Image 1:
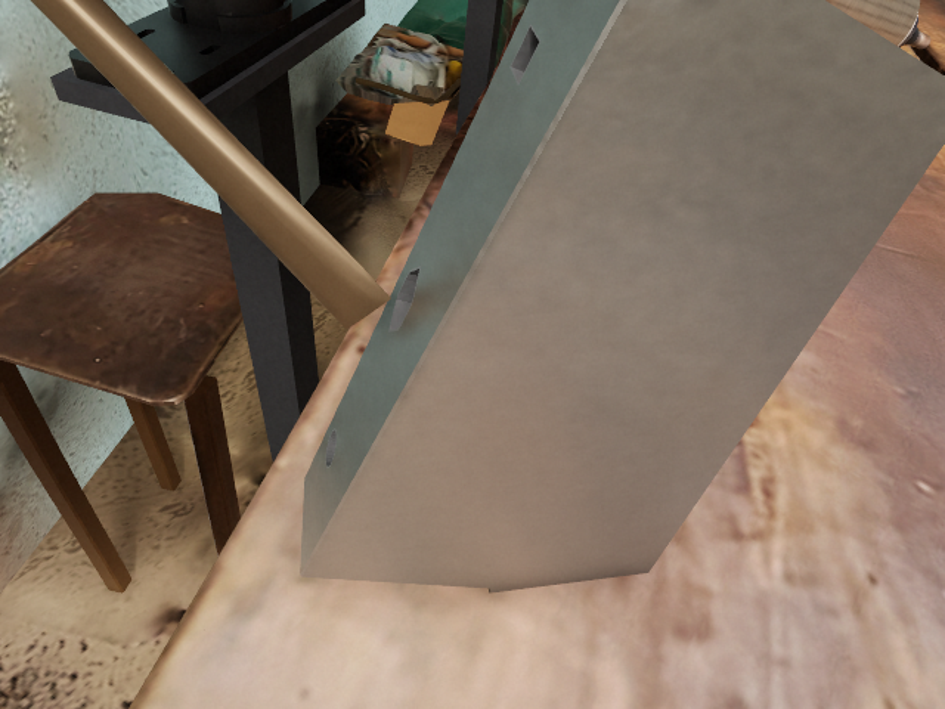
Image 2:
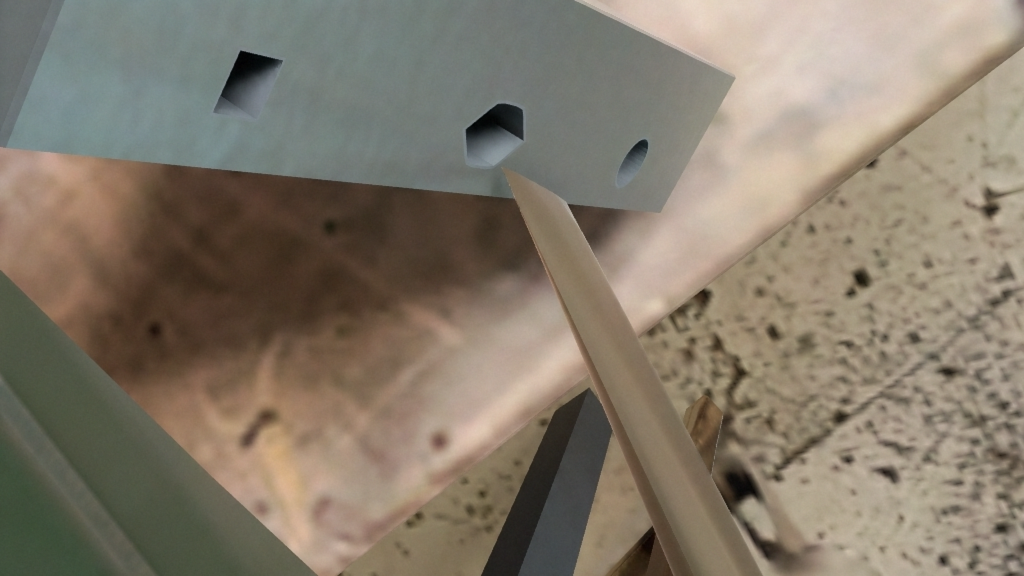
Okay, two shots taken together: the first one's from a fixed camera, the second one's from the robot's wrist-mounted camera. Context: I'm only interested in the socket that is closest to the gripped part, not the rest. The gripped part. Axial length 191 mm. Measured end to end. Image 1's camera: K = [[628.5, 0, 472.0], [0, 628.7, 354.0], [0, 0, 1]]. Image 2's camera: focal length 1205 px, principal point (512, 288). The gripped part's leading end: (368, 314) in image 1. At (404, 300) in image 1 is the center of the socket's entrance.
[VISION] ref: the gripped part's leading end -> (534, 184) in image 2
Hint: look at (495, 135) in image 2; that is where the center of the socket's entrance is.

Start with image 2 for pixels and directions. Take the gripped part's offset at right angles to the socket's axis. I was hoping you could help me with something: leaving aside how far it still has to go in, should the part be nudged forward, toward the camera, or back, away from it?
forward

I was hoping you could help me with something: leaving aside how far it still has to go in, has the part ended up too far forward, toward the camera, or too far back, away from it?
back

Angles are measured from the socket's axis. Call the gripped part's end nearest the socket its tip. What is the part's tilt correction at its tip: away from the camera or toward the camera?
The tip needs 22.7° toward the camera.

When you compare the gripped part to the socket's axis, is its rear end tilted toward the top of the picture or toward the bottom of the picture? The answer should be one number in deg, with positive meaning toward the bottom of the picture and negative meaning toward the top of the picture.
+24.0

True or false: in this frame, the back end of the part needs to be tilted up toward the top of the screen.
True

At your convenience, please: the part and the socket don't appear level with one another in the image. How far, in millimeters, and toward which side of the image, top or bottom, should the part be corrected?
Toward the top, 3 mm

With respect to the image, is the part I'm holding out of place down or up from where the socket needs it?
down
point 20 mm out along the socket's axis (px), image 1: (296, 273)
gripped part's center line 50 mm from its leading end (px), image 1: (167, 104)
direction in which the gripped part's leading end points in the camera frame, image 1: [0.63, 0.69, 0.36]
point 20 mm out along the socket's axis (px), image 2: (626, 215)
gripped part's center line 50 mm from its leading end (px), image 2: (687, 510)
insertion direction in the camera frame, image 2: [-0.77, -0.52, 0.37]
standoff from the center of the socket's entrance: 4 mm
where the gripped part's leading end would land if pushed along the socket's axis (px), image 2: (512, 170)
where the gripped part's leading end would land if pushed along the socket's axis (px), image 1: (386, 318)
